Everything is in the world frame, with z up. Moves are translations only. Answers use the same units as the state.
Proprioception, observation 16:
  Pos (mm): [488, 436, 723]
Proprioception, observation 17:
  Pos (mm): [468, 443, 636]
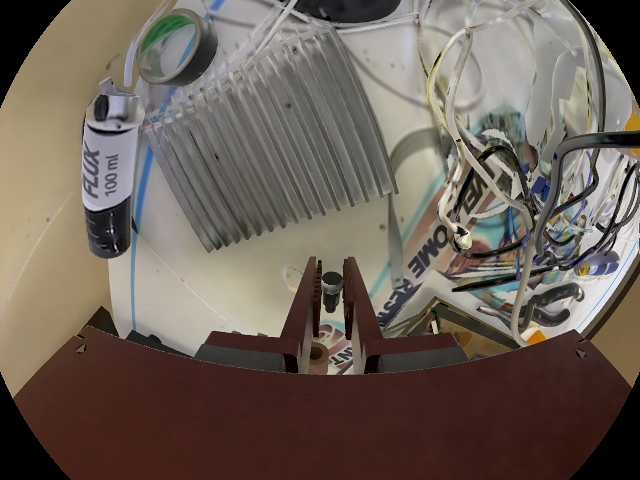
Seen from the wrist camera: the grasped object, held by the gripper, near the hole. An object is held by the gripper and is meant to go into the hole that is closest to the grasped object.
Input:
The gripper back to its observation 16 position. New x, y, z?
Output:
[488, 436, 723]
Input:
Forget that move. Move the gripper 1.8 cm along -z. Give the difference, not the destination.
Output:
[0, 0, -18]
